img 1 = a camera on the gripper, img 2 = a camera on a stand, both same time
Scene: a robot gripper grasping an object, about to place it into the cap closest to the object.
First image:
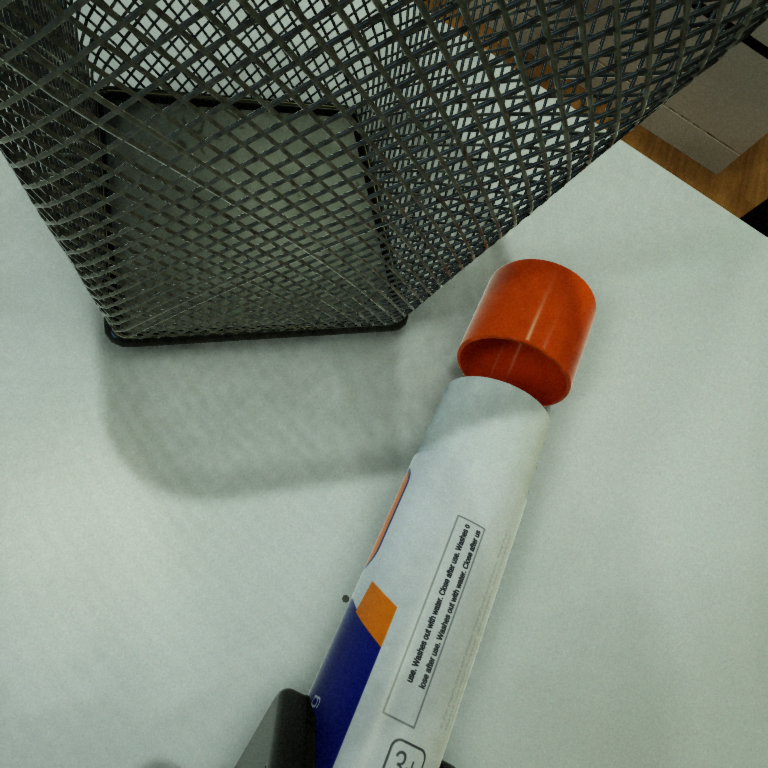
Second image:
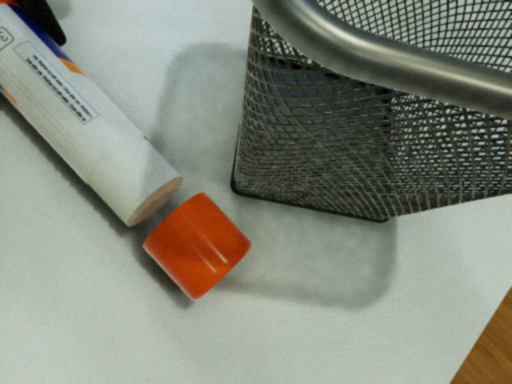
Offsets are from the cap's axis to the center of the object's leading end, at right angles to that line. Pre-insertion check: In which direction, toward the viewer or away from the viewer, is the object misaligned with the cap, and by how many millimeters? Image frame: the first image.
Away from the viewer, 1.7 mm

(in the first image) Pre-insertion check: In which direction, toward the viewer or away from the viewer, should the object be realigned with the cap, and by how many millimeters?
Toward the viewer, 1.7 mm
